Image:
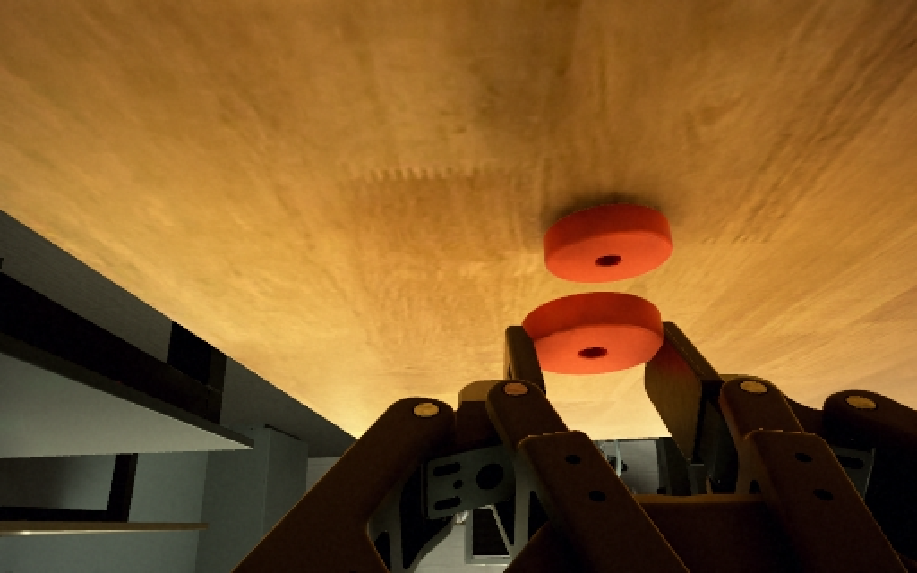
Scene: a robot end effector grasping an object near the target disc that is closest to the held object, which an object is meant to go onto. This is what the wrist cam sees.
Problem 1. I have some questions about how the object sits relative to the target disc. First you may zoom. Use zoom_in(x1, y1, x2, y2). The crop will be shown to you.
zoom_in(390, 110, 740, 460)
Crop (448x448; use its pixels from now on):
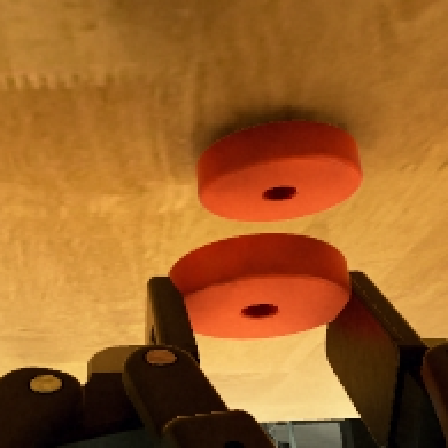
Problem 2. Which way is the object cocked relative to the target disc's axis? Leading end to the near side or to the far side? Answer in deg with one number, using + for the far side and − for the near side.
6
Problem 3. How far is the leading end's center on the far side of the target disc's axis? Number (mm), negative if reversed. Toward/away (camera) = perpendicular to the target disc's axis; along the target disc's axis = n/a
-9.5
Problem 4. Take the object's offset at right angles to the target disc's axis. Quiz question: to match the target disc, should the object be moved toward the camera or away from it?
Away from it
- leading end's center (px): [254, 270]
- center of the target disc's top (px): [279, 194]
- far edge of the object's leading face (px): [260, 301]
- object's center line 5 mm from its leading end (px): [257, 291]
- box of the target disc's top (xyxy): [199, 158, 363, 223]
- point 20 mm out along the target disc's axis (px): [290, 275]
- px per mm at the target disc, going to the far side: 1.7
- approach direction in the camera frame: [-0.03, -0.93, 0.37]
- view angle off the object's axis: 66 deg
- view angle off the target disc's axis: 67 deg
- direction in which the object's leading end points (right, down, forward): [-0.01, -0.89, 0.46]
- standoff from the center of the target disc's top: 20.9 mm
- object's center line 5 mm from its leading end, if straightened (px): [257, 292]
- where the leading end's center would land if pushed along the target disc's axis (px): [244, 182]
